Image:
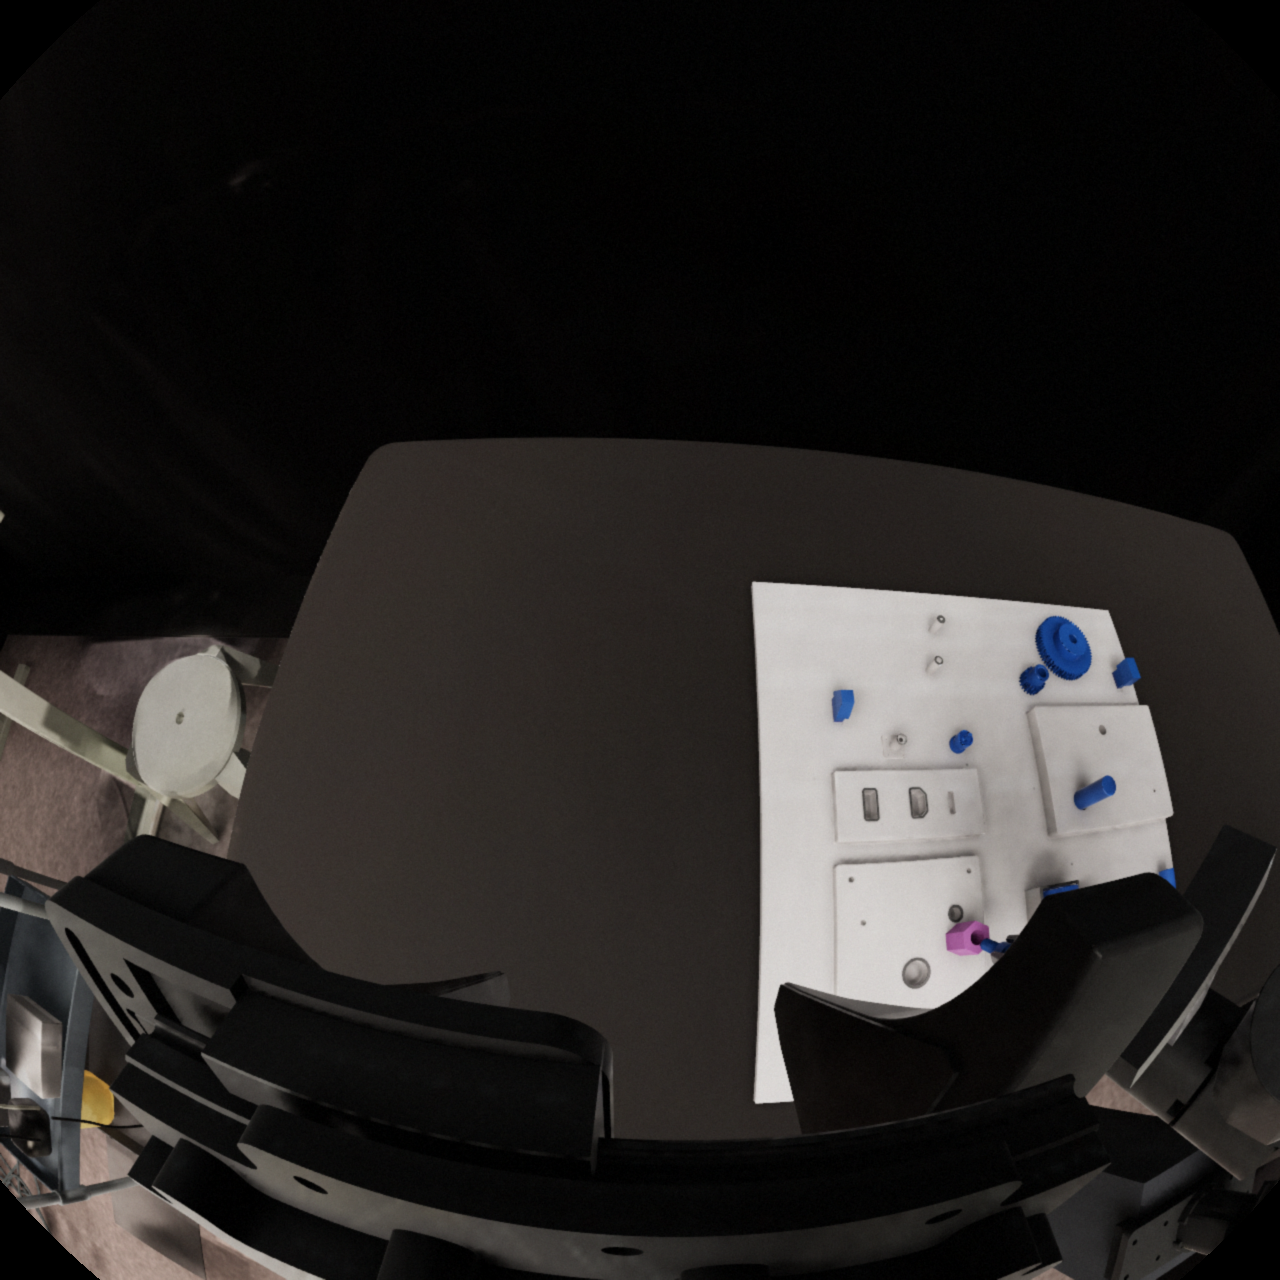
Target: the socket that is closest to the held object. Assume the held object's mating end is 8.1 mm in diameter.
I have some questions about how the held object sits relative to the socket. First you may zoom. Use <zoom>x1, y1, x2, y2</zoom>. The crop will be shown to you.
<zoom>940, 900, 1040, 1000</zoom>
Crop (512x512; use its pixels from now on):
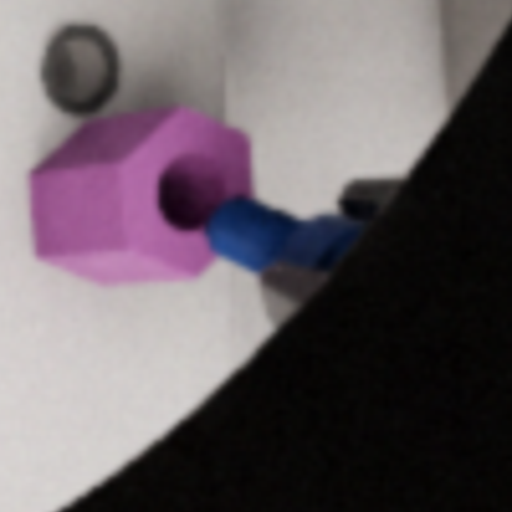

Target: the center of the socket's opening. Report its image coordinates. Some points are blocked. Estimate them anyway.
(190, 192)

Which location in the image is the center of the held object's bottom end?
(231, 226)

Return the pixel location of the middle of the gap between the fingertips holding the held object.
(305, 249)

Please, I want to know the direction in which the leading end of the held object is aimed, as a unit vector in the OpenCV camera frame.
[0.02, 0.24, 0.97]

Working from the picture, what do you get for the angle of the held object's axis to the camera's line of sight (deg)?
37

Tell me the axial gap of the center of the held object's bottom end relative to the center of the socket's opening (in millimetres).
2.7

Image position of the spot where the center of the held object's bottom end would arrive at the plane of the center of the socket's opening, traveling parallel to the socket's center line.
(219, 227)

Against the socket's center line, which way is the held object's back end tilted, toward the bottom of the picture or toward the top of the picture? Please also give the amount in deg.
16° down

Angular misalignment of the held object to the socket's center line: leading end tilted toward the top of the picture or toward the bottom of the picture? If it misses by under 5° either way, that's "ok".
Up

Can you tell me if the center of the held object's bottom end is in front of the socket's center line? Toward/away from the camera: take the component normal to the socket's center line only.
No

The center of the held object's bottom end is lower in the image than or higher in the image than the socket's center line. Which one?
Lower
